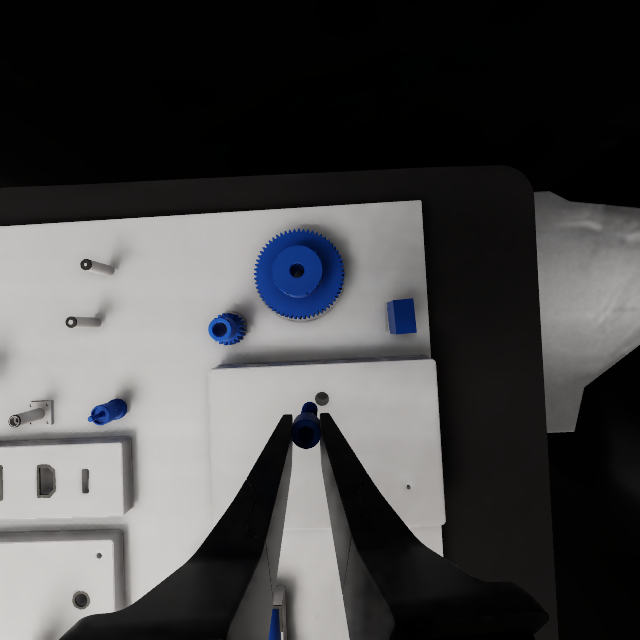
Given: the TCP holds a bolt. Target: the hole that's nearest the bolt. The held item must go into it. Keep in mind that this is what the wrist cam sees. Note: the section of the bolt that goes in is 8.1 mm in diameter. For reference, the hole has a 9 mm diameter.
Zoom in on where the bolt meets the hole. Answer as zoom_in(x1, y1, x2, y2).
zoom_in(260, 350, 360, 450)
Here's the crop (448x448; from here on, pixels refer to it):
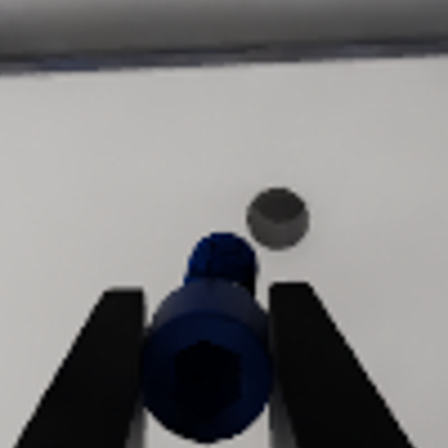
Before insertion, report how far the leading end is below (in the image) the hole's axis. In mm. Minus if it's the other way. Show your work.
Leading end at [223, 264], hole at [278, 218]
Gap along the axis ≈ 33.1 mm
Pushed straight in, it lands at [239, 192]
Its miss has a component of 25.7 px up in the image
Scale that way ≈ 6.9 px/mm
Offset = 25.7 / 6.9 = 3.7 mm
Answer: -3.7
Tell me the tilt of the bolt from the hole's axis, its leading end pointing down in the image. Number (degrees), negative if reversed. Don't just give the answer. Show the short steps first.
Leading end at [223, 264]
20 mm back along its center line: [211, 340]
If it were straight, that would be at [209, 327]
The difference has a component of 12.7 px down in the image
At about 10.09 px/mm, that's 12.7 / 10.09 = 1.3 mm
Its rear end leans asin(1.3 / 20) = 4° that way, so its leading end points up in the image
Answer: -4
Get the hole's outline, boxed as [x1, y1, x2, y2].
[248, 187, 308, 249]
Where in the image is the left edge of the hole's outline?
[247, 218]
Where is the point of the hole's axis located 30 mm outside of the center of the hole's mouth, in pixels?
[272, 287]
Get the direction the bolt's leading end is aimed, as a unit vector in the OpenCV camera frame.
[0.02, -0.03, 1.00]
